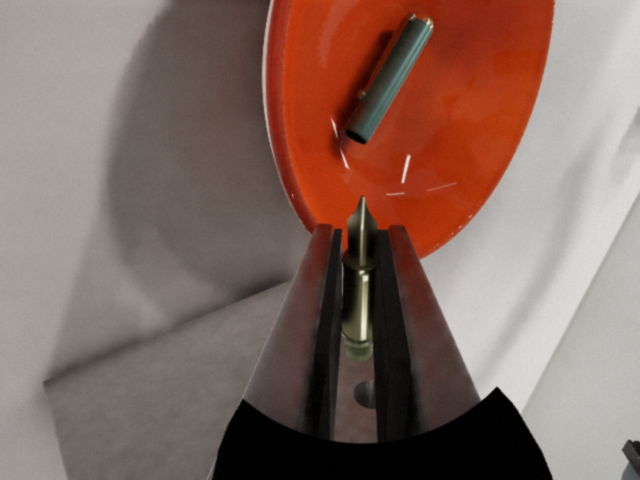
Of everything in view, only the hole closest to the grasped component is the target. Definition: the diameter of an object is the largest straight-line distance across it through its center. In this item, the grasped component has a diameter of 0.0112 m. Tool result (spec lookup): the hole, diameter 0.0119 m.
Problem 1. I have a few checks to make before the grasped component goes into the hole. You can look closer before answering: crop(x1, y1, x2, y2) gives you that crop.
crop(200, 160, 510, 470)
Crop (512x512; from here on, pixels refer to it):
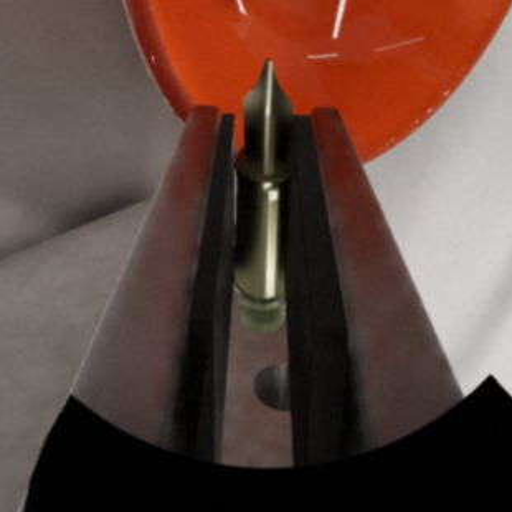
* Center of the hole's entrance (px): (283, 386)
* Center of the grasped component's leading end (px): (261, 313)
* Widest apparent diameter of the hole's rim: 60 px
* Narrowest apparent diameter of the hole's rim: 46 px
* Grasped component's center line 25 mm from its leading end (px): (264, 230)
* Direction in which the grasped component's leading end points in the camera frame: [0.05, 0.71, 0.70]
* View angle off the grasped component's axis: 31°
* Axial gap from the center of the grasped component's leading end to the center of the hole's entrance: 21.1 mm
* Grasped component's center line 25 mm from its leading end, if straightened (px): (268, 199)
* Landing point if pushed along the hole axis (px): (257, 395)
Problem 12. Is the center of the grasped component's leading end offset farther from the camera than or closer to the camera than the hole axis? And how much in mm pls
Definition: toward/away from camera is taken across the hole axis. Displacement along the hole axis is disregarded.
2.9 mm closer
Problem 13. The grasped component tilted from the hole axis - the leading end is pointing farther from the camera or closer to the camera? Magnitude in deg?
17° farther
